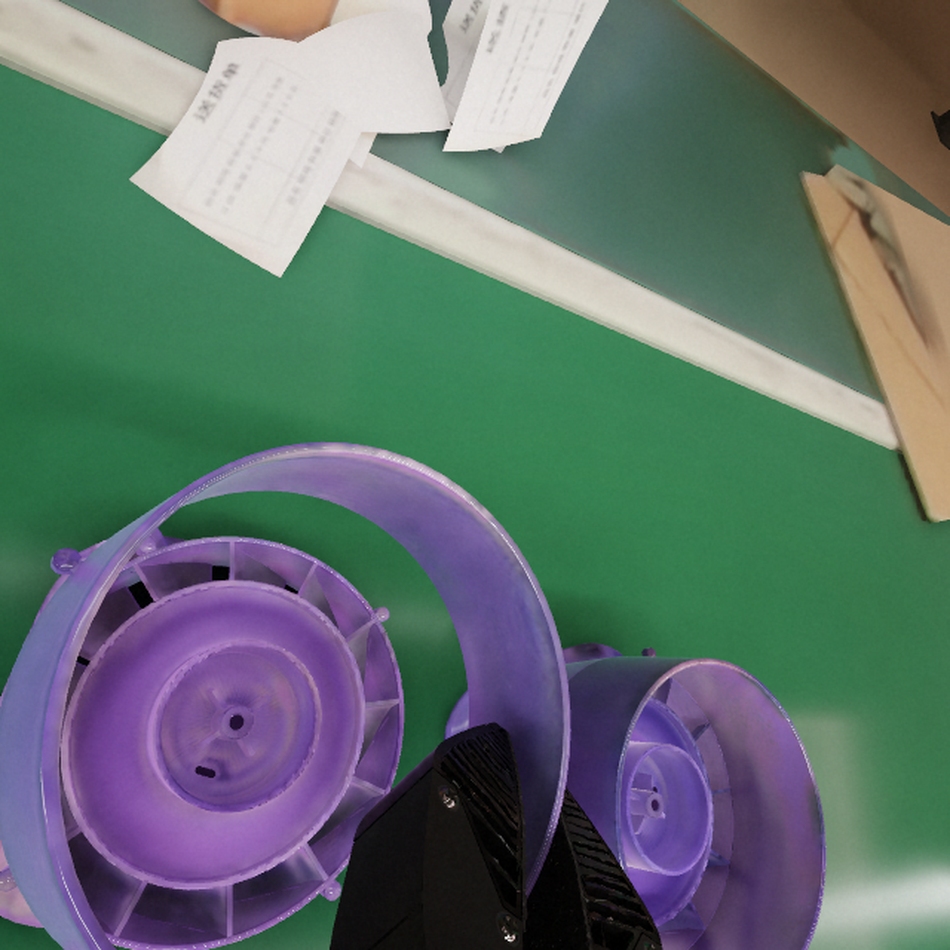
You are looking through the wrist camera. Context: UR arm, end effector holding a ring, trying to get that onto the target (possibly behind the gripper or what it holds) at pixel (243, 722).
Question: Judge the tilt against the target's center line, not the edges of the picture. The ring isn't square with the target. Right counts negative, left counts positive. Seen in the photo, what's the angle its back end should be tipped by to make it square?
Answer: 6°
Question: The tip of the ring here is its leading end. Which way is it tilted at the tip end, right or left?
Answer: left
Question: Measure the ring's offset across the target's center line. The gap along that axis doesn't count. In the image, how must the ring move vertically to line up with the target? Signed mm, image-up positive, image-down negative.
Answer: -3.6 mm
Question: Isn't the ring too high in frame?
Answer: Yes
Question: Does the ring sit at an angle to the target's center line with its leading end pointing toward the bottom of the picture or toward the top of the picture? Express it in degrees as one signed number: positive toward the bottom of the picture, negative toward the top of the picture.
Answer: 1
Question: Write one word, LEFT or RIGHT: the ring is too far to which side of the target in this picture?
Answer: RIGHT
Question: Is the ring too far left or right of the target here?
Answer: right
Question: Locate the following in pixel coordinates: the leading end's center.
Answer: (285, 708)
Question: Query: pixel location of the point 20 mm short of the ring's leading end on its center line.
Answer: (317, 706)
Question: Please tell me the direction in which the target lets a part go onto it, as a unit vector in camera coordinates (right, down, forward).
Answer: [-0.51, 0.31, 0.80]
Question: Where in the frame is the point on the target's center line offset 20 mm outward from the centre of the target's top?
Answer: (258, 722)
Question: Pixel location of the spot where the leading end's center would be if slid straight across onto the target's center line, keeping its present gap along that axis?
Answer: (272, 722)
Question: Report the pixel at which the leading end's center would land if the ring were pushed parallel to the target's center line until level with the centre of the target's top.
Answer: (255, 709)
